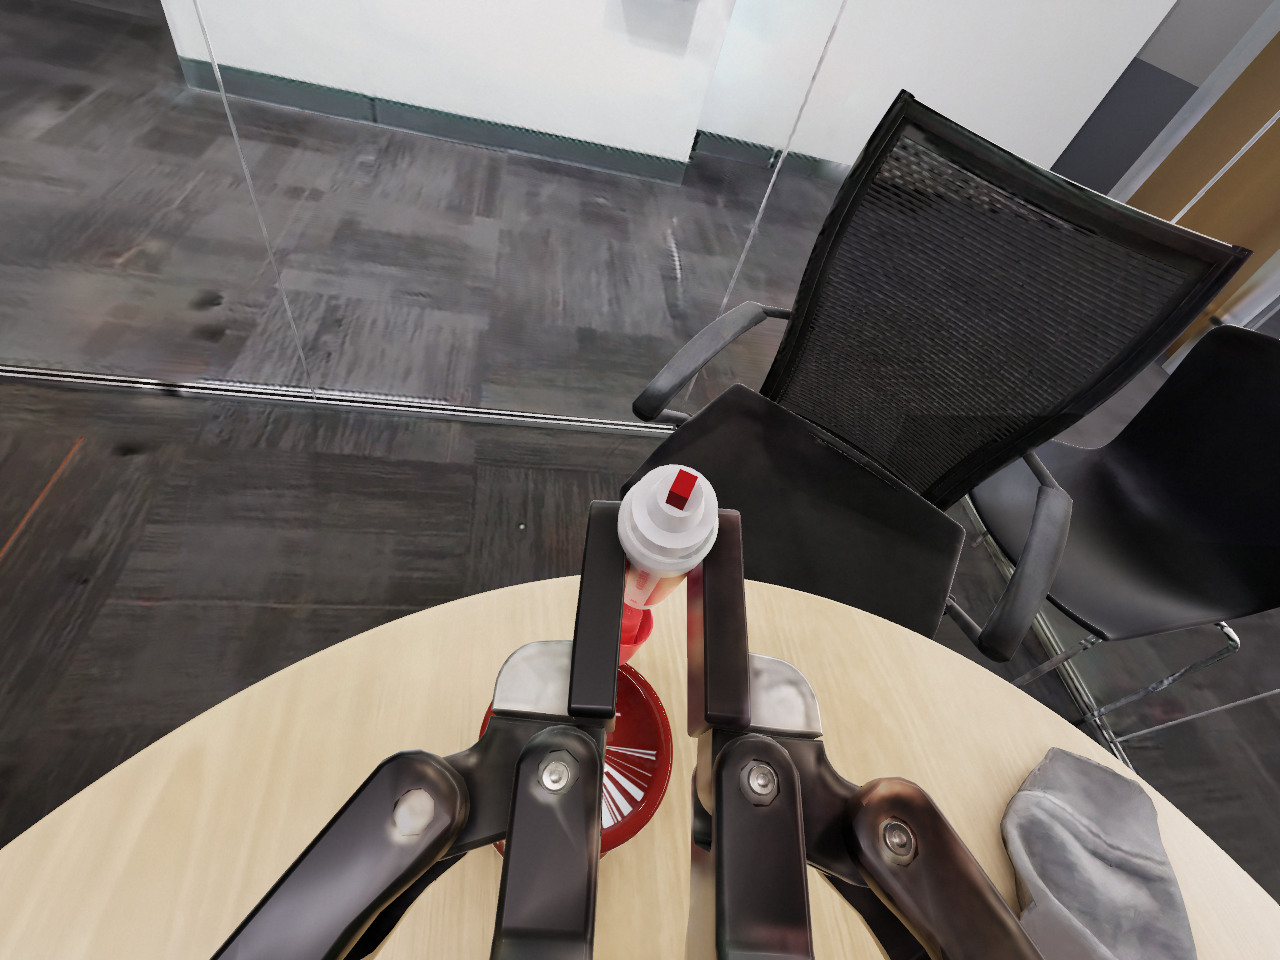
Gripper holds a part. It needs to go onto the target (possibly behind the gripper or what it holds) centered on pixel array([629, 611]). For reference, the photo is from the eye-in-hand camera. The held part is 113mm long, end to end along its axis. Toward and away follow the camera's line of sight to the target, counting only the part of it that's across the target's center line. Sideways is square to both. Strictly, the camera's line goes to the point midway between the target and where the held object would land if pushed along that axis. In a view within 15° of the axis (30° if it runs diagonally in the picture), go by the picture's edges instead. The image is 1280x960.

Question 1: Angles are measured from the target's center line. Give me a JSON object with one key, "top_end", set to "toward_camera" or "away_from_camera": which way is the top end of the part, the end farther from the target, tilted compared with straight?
{"top_end": "toward_camera"}

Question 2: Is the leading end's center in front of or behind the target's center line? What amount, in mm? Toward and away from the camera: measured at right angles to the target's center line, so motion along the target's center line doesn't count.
behind, 8.6 mm

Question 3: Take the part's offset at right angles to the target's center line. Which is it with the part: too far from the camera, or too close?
Too far from the camera, 8.6 mm.

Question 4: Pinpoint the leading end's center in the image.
(643, 580)

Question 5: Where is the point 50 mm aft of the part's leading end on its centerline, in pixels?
(653, 556)

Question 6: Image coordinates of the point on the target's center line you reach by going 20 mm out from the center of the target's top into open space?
(643, 580)

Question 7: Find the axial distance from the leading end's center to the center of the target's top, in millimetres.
6.2 mm

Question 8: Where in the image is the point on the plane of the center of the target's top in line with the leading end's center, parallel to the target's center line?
(638, 589)

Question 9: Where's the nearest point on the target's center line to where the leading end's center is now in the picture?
(633, 602)

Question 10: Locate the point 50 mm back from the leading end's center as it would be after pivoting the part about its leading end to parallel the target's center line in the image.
(687, 483)
